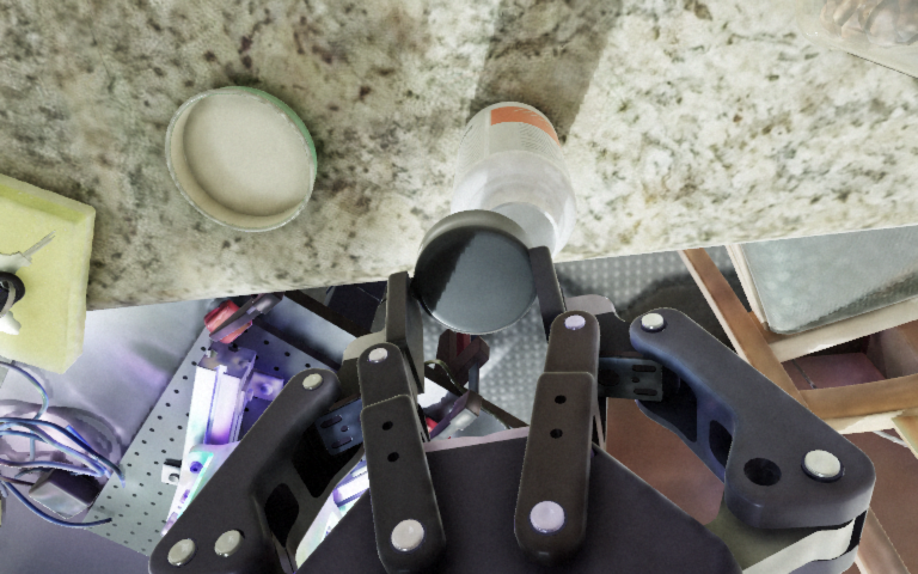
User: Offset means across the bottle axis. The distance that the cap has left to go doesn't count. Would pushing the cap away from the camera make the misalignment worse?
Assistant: No
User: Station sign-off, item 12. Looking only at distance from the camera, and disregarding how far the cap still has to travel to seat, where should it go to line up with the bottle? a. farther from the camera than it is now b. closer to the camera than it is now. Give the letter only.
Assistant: a
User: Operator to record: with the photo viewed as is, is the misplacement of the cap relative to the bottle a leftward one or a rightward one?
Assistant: Leftward
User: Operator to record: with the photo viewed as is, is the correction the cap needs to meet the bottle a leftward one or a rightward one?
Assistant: Rightward
